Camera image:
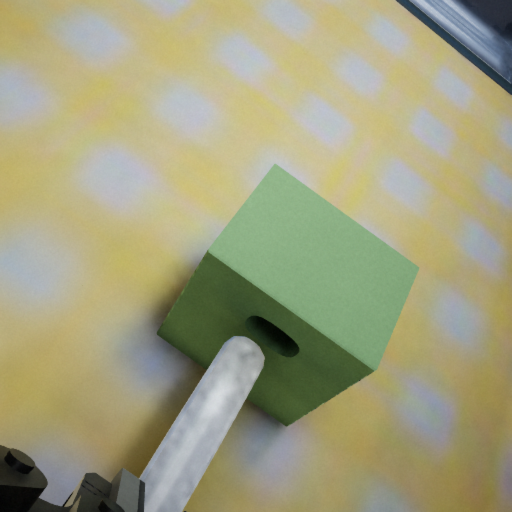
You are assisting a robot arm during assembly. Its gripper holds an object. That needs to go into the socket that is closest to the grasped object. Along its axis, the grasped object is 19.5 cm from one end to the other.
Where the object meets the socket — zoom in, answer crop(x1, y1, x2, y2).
crop(120, 210, 370, 460)
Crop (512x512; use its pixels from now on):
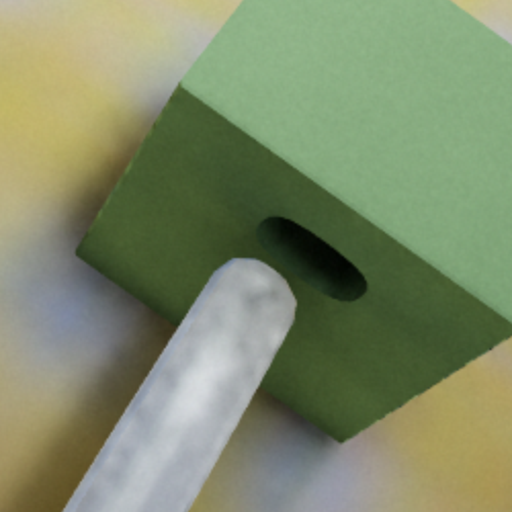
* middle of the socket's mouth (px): [311, 259]
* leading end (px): [270, 270]
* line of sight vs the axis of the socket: 58°
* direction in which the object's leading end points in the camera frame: [0.47, -0.65, 0.61]
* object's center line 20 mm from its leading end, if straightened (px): [207, 373]
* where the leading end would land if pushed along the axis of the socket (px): [280, 254]
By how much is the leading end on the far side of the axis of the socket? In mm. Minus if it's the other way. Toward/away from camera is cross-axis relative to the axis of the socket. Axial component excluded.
3
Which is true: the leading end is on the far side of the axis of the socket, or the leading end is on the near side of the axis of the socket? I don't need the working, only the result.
far side
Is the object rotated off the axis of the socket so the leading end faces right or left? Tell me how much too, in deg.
1° right
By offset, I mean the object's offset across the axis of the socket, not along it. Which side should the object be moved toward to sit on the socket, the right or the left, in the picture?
right
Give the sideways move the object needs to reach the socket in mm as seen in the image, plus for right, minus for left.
+4 mm
